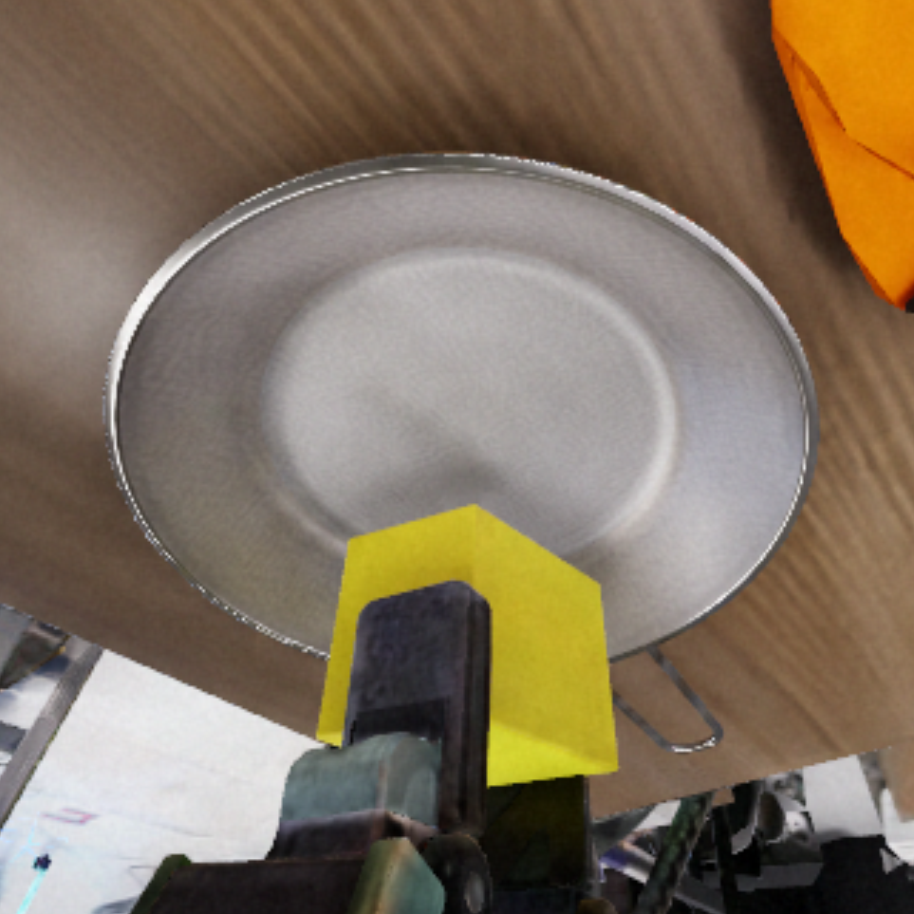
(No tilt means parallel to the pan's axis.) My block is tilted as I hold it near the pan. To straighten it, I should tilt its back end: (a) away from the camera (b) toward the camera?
b

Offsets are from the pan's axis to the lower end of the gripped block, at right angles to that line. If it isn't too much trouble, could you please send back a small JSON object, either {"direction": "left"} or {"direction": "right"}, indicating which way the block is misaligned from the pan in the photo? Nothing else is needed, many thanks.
{"direction": "right"}

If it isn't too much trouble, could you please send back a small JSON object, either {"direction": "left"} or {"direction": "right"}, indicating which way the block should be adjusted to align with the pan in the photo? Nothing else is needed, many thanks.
{"direction": "left"}

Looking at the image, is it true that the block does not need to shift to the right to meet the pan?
Yes

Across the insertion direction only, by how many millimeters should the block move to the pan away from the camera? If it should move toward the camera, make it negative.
-7.2 mm
